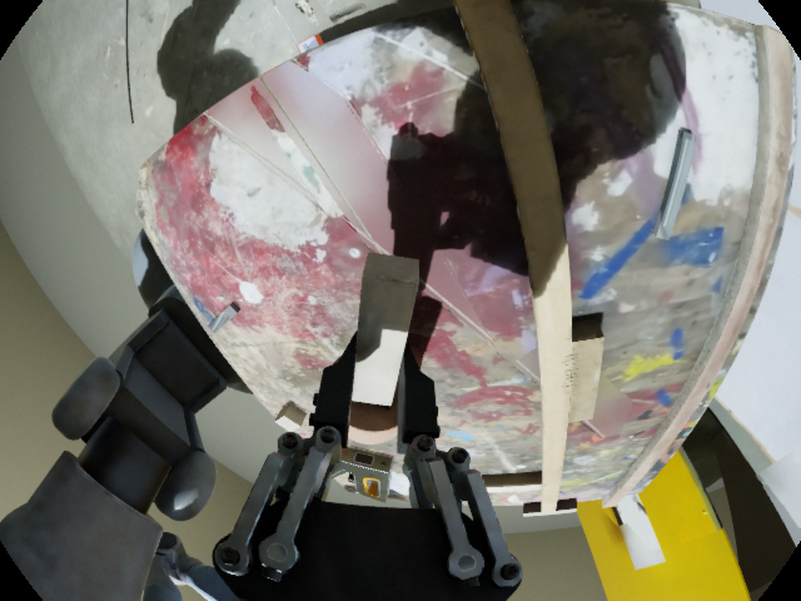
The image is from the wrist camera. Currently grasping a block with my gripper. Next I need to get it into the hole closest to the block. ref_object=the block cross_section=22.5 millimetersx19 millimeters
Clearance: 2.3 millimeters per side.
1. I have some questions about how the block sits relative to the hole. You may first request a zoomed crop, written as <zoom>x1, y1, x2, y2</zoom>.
<zoom>290, 240, 510, 460</zoom>
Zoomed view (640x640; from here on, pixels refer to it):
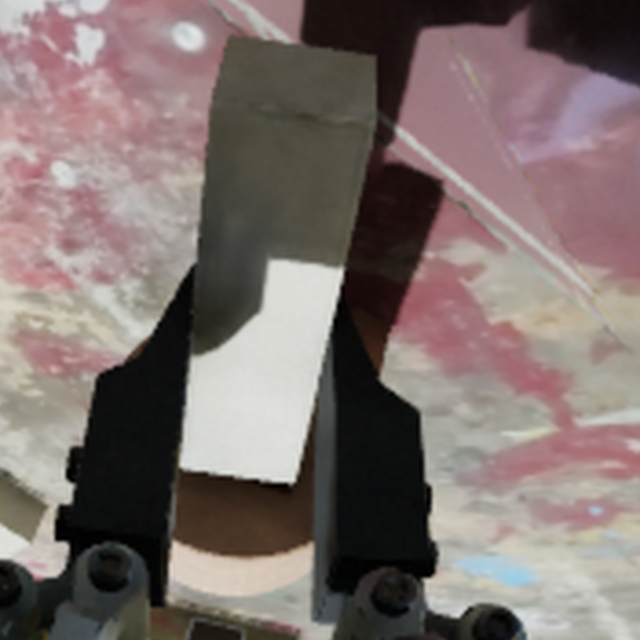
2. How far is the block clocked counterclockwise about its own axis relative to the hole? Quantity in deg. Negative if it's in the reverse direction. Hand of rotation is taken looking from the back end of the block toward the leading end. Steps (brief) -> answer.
Across its leading end, its midline runs from [186, 430] to [297, 446]
Matched to the hole, that would run from [188, 424] to [296, 453]
So it's rolled about 9° counterclockwise
=> +9
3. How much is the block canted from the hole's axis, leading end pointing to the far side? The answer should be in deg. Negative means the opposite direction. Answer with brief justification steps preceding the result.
Leading end at [242, 438]
50 mm back along its center line: [270, 254]
If it were straight, that would be at [261, 321]
The difference has a component of 74.2 px to the far side
At about 5.42 px/mm, that's 74.2 / 5.42 = 13.7 mm
Its back end leans asin(13.7 / 50) = 16° that way, so its leading end points to the near side
=> -16
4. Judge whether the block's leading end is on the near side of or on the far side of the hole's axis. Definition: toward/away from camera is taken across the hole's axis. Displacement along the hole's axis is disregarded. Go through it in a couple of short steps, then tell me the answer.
Leading end at [242, 438], hole at [242, 425]
Gap along the axis ≈ 4.1 mm
Pushed straight in, it lands at [241, 446]
Its miss has a component of 20.0 px to the near side
Scale that way ≈ 4.49 px/mm
Offset = 20.0 / 4.49 = 4.5 mm
=> near side
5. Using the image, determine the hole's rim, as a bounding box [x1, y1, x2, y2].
[161, 358, 319, 495]
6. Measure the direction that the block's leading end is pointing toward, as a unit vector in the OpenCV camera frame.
[-0.15, 0.79, 0.59]
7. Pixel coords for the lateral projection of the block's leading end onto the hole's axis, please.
[243, 418]
